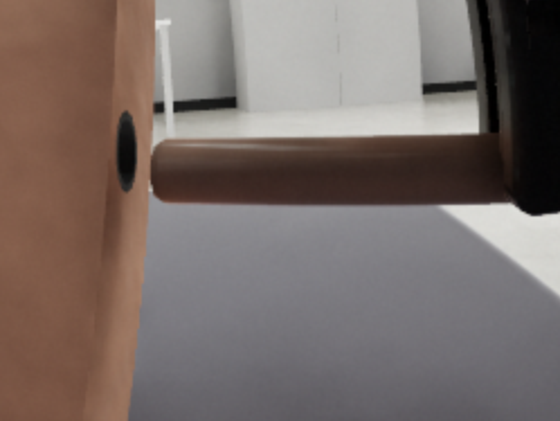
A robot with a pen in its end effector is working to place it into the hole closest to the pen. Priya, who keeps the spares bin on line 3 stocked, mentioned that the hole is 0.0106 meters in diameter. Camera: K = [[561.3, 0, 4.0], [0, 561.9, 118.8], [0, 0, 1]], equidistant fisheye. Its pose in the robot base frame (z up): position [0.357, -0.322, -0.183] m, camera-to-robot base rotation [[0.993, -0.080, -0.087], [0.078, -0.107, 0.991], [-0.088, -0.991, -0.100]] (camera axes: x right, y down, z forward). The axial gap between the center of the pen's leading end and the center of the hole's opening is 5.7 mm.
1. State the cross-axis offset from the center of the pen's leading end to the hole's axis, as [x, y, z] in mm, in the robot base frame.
[1.8, 4.2, 2.1]
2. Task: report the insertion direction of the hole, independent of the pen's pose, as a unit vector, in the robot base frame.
[-0.92, 0.39, 0.00]
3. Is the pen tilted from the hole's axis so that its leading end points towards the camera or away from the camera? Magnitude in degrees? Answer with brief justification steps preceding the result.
If it were straight, the pen would be seen about 78° from end-on
It's seen about 75° from end-on
Its tail end leans 78 - 75 = 3° towards the camera, so its leading end points away from the camera
Answer: 3° away
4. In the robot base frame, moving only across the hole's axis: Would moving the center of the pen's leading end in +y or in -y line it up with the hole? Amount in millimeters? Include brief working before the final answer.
Move down in the image ≈ -2.9 mm, along [-0.08, -0.18, -0.98]
Move away from the camera ≈ 4.0 mm, along [0.38, 0.90, -0.20]
y: -2.9 × -0.18 + 4.0 × 0.9 = 4.1 mm
Answer: 4.1 mm +y
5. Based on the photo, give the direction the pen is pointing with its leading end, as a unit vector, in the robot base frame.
[-0.90, 0.43, 0.01]
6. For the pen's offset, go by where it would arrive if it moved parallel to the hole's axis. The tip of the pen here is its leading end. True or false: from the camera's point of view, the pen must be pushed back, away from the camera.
True
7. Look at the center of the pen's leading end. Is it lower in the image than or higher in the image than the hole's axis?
Lower
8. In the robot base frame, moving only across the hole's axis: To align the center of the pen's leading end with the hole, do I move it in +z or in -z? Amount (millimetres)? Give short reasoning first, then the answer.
Move down in the image ≈ -2.9 mm, along [-0.08, -0.18, -0.98]
Move away from the camera ≈ 4.0 mm, along [0.38, 0.90, -0.20]
z: -2.9 × -0.98 + 4.0 × -0.2 = 2.0 mm
Answer: 2.0 mm +z
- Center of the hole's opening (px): (127, 151)
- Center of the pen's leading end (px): (157, 170)
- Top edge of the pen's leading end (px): (157, 138)
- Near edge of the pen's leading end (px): (148, 171)
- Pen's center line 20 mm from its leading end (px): (292, 171)
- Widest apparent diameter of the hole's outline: 67 px
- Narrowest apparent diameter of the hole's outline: 17 px
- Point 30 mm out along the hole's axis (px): (319, 147)
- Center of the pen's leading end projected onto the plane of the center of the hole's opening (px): (120, 170)
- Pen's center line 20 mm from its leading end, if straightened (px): (292, 169)
